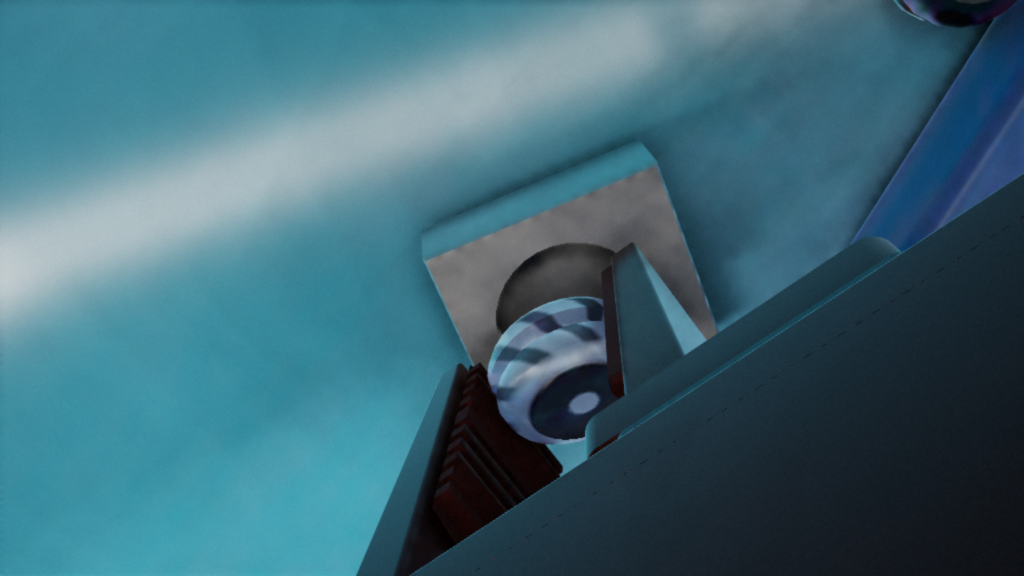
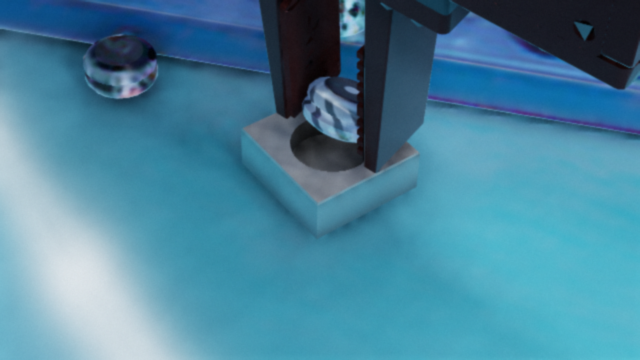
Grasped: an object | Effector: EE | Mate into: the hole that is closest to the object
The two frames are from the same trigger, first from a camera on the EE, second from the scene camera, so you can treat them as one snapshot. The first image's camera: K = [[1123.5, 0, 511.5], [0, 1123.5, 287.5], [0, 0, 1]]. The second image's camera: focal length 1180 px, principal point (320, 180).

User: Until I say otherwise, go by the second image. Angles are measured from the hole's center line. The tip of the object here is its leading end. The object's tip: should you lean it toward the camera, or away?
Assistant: away

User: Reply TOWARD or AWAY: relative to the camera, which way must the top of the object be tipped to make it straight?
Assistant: TOWARD

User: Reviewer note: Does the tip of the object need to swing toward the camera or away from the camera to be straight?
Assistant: The tip needs to swing 18° away from the camera.

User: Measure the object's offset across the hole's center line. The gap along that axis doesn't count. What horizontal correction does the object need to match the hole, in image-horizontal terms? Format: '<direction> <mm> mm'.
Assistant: left 1.4 mm

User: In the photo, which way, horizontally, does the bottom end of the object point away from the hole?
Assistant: Left

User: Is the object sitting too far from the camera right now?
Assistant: No

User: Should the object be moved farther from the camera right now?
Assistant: Yes
